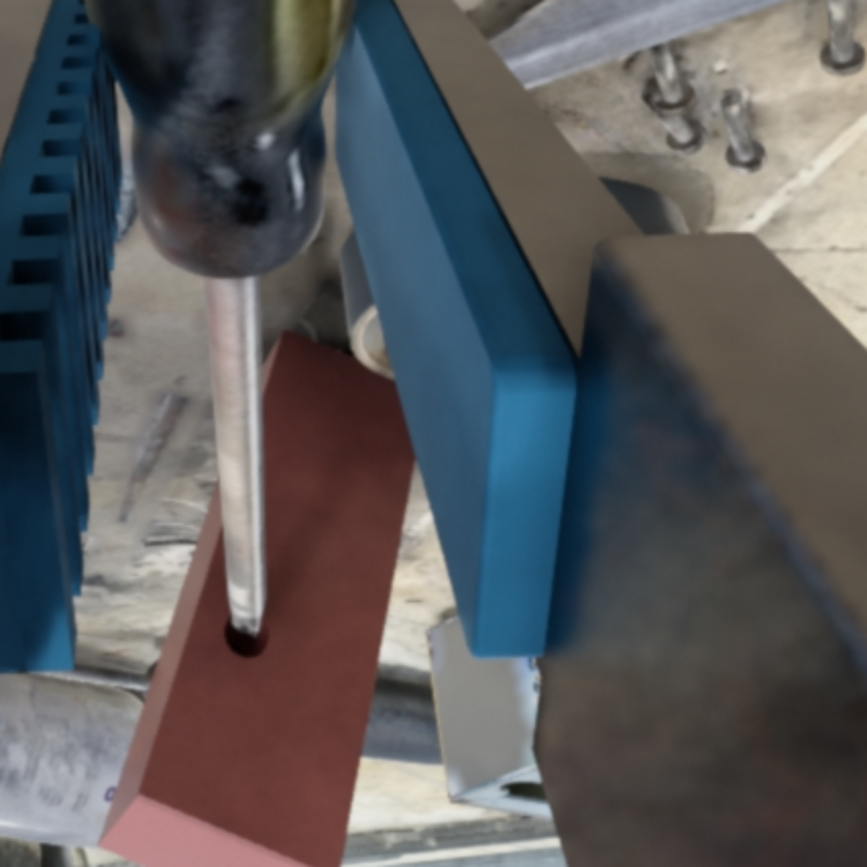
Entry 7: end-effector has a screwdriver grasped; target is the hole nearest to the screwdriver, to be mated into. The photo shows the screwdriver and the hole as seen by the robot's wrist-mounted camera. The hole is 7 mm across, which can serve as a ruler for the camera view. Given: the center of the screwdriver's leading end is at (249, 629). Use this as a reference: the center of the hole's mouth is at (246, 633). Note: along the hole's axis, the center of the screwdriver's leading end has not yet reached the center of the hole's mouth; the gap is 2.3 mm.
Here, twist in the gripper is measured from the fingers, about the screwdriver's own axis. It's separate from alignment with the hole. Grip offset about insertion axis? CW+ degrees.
+18.2°
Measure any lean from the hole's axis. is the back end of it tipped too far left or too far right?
left
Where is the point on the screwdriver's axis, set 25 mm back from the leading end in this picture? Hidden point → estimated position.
(246, 561)
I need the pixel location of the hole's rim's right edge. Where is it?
(269, 635)
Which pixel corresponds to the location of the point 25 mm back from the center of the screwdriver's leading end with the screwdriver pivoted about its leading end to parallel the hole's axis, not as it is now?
(300, 562)
